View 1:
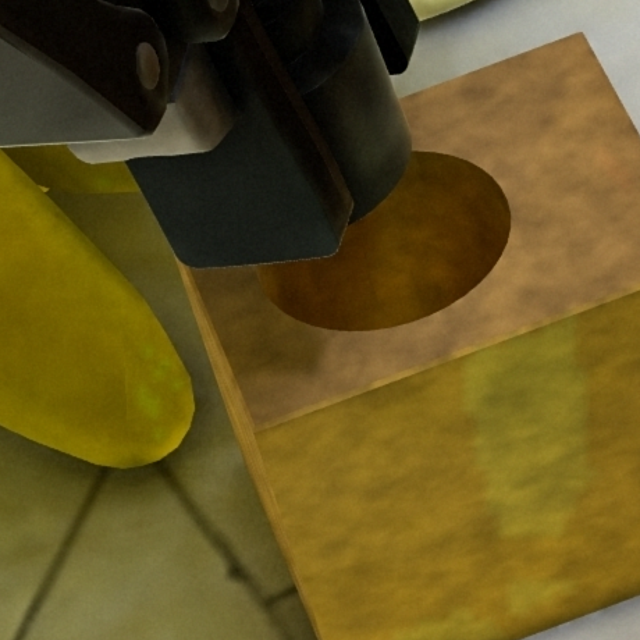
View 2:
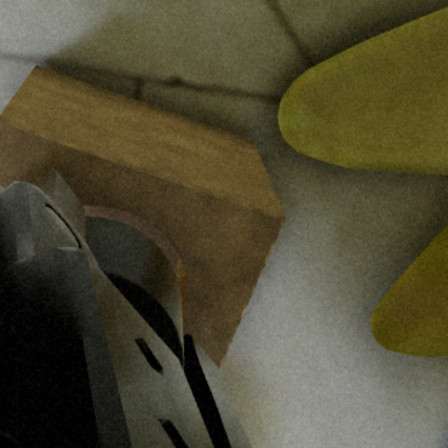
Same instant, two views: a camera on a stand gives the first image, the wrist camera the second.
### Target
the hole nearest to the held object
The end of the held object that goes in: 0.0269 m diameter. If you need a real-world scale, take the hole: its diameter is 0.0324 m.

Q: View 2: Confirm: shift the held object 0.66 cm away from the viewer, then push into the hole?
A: Not yet. Swing the held object's rear end 4° away from the viewer, pivoting on its leading end. Then make that move, and push it straight in.
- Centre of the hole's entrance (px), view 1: (382, 239)
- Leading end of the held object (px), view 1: (306, 167)
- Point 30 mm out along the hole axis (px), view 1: (327, 56)
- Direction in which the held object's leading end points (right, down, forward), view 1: [0.32, 0.68, 0.66]
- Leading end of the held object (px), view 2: (90, 301)
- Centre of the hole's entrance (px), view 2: (93, 295)
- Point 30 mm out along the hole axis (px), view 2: (79, 388)
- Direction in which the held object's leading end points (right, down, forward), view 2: [0.05, -0.23, 0.97]
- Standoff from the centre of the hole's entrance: 1.62 cm
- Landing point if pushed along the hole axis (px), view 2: (97, 259)
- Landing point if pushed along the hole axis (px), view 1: (337, 265)
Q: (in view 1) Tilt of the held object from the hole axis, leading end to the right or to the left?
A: Right
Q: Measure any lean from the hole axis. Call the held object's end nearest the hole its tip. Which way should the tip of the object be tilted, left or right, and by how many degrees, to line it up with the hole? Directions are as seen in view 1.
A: Left, 4 degrees
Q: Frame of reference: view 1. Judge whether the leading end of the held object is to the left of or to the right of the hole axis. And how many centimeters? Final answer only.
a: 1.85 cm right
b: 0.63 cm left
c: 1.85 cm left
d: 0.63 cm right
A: b
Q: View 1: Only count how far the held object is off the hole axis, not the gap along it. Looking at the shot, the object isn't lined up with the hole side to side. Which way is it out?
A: Left
